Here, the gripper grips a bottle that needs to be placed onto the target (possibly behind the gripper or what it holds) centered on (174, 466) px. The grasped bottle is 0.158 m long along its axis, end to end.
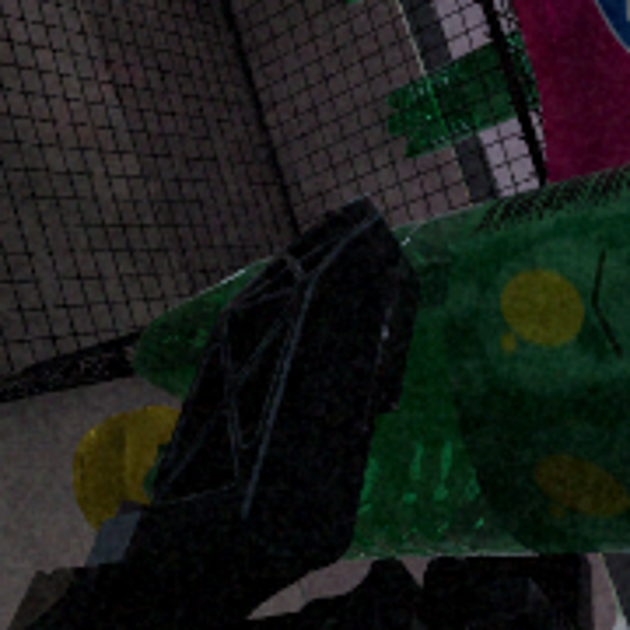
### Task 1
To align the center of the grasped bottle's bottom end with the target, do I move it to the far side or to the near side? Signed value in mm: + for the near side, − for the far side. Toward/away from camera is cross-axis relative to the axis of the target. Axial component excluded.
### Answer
-7
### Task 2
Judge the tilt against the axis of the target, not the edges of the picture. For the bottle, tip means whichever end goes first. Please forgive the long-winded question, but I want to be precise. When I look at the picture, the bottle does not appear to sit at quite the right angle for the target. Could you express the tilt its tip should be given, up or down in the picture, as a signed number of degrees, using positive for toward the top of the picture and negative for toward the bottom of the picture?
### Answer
-7°
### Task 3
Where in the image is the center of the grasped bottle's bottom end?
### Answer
[214, 420]
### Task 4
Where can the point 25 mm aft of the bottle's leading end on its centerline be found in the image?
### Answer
[313, 405]
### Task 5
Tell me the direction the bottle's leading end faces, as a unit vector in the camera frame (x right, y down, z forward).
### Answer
[-0.80, 0.16, 0.58]
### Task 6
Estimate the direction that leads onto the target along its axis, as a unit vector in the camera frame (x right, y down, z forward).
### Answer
[-0.78, 0.28, 0.55]
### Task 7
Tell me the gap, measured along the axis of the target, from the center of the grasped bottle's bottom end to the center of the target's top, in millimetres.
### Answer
21
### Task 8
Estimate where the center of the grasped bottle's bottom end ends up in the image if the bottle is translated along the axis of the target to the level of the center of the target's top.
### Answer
[143, 442]
